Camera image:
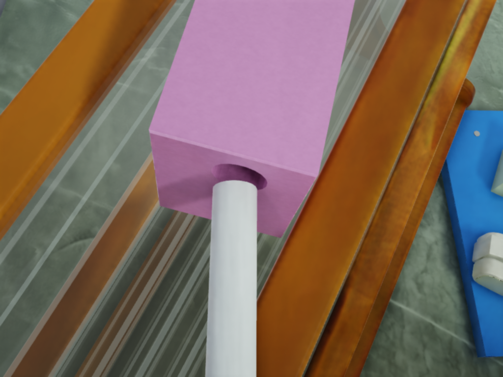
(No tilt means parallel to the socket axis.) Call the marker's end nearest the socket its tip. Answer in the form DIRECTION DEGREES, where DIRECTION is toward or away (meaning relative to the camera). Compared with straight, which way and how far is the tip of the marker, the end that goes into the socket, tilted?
away 2

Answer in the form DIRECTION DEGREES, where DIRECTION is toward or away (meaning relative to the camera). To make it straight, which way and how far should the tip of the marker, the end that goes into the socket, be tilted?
toward 2

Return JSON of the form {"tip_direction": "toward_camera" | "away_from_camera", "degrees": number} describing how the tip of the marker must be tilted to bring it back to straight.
{"tip_direction": "toward_camera", "degrees": 2}

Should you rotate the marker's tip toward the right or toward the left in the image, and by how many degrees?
Toward the right, 13°

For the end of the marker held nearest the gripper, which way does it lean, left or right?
right

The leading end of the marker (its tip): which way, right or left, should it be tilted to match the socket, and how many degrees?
Right, 13°
